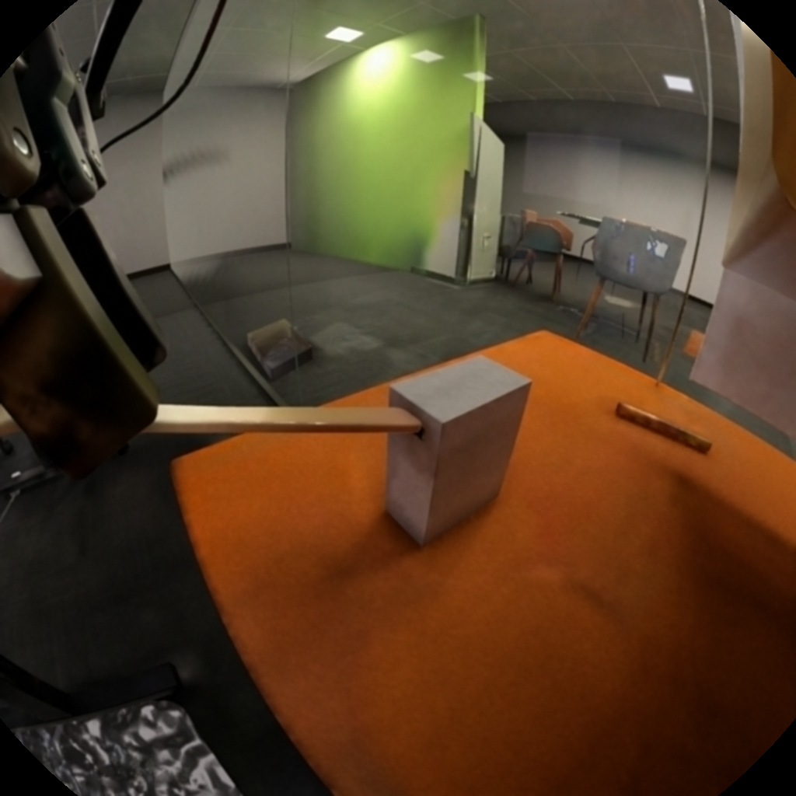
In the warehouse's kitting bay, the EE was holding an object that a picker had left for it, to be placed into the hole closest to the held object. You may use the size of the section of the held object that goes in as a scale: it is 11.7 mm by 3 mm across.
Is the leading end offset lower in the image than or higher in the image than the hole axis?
Higher
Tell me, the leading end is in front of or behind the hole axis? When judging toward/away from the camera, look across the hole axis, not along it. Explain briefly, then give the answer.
Leading end at x=412, y=419, hole at x=409, y=424
Gap along the axis ≈ 2.0 mm
Pushed straight in, it lands at x=417, y=417
Its miss has a component of 9.5 px toward the viewer
Scale that way ≈ 1.69 px/mm
Offset = 9.5 / 1.69 = 5.6 mm
Answer: In front
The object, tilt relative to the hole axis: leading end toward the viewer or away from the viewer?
Away
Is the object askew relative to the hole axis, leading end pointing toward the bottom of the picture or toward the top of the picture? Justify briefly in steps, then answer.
Leading end at x=412, y=419
50 mm back along its center line: x=261, y=419
If it were straight, that would be at x=261, y=480
The difference has a component of 52.8 px toward the top of the picture
At about 4.12 px/mm, that's 52.8 / 4.12 = 12.8 mm
Its back end leans asin(12.8 / 50) = 15° that way, so its leading end points toward the bottom of the picture
Answer: Down
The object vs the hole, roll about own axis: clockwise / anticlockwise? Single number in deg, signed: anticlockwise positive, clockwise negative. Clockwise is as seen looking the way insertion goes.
0
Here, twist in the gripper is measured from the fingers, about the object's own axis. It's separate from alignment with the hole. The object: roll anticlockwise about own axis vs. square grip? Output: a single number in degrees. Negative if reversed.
1
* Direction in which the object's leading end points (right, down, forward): [0.71, 0.04, 0.70]
